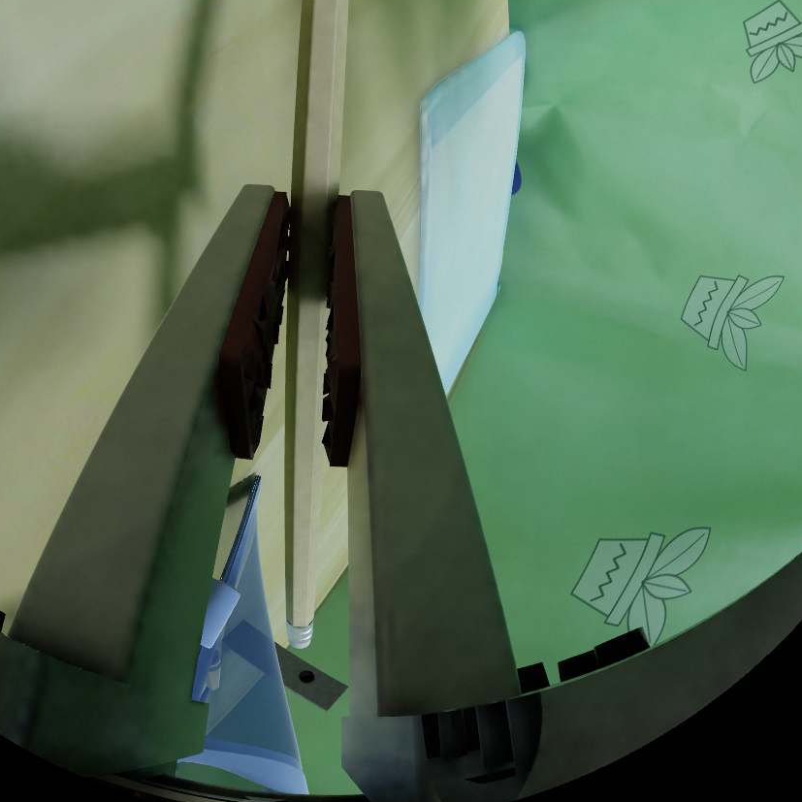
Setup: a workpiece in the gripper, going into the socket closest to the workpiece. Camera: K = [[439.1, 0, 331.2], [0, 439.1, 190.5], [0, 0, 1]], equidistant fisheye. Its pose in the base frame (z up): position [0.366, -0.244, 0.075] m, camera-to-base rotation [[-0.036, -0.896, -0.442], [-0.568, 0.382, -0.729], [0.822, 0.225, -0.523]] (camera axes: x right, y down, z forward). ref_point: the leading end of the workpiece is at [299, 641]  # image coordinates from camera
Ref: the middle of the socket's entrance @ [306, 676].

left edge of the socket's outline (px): [298, 676]
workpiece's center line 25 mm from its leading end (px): [300, 607]
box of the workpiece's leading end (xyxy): [288, 632, 310, 649]
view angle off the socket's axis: 6°
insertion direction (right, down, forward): [-0.03, 0.93, 0.36]
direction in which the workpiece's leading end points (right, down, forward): [-0.05, 0.99, 0.09]
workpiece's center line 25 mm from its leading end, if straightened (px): [296, 626]
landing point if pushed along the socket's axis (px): [306, 677]
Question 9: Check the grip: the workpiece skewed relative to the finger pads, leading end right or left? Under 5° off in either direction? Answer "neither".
neither
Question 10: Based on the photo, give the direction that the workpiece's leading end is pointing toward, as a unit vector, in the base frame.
[-0.93, 0.35, 0.14]
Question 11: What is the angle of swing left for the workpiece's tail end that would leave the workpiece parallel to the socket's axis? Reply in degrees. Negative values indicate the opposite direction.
+1
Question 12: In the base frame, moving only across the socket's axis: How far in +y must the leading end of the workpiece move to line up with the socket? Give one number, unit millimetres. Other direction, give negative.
-0.7
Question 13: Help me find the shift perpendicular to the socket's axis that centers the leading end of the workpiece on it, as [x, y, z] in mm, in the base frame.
[-0.1, -0.7, -0.1]
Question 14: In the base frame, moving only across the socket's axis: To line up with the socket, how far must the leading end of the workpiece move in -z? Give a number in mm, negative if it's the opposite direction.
+0.1
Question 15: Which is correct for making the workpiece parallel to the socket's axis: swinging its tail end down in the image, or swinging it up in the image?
down
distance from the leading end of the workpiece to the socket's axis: 0.7 mm
